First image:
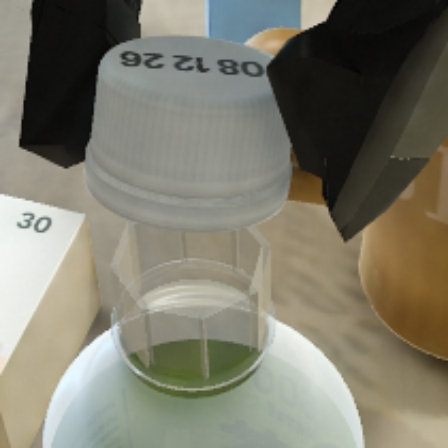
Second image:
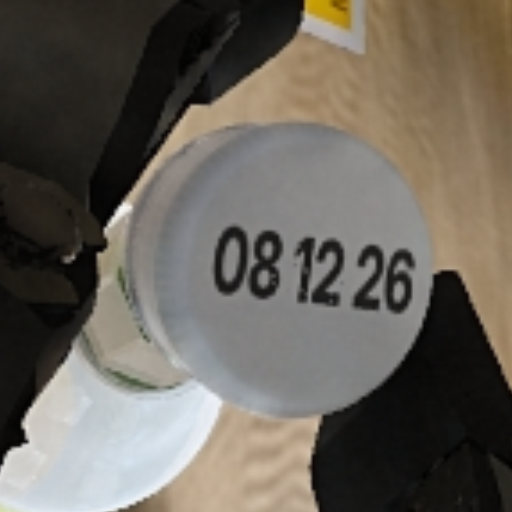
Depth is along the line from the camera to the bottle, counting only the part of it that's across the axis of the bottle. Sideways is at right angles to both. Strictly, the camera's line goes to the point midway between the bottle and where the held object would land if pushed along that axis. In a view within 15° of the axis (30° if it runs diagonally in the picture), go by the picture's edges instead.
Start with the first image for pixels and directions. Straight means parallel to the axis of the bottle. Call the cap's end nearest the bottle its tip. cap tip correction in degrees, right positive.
10
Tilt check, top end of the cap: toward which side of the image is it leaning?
Right
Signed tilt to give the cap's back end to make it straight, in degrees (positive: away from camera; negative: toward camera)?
-21°
